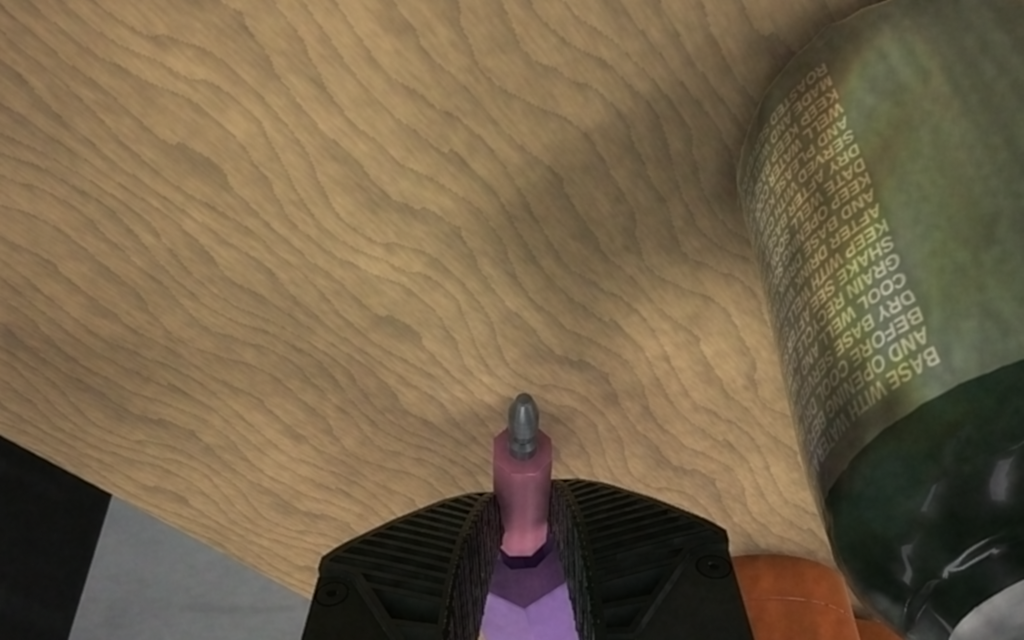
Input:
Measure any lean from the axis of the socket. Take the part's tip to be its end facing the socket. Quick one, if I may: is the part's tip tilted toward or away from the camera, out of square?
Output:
Away

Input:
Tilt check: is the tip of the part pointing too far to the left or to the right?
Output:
left

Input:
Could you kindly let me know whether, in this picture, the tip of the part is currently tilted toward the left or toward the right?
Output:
The tip is tilted toward the left.

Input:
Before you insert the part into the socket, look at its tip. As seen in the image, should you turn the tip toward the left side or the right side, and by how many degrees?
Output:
The right side, 7.9 degrees
